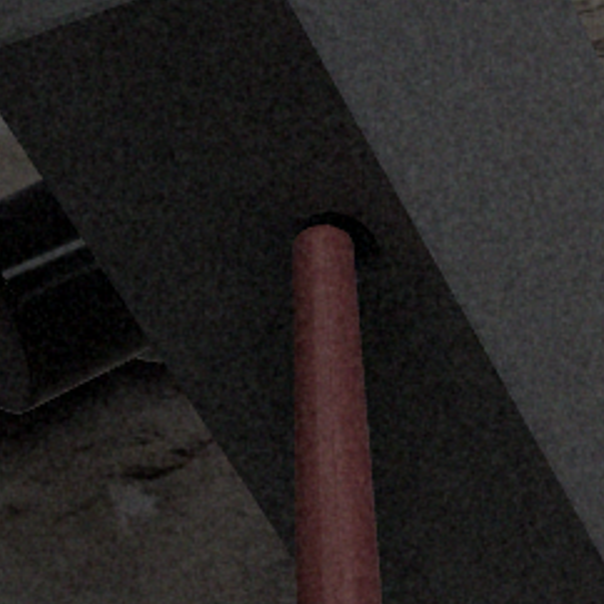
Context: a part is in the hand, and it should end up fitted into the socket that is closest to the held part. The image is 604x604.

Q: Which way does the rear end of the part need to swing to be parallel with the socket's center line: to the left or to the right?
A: Left
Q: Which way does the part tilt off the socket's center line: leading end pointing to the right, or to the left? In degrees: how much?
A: Left, 19°
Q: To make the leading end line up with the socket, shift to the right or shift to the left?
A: Right
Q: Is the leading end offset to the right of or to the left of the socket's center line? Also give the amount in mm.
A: Left, 1.3 mm
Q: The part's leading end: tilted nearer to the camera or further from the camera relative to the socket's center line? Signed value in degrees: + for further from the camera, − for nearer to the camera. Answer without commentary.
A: -16
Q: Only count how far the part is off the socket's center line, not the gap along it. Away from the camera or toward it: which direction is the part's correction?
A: Away from the camera.
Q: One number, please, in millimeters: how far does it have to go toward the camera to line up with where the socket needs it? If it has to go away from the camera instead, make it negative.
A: -3.1 mm
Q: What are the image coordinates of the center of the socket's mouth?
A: (335, 249)
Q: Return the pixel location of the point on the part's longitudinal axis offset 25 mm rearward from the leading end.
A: (335, 530)
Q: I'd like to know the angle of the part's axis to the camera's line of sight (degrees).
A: 57°
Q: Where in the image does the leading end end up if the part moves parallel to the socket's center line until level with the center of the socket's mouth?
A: (330, 214)
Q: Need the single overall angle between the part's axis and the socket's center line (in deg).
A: 25°
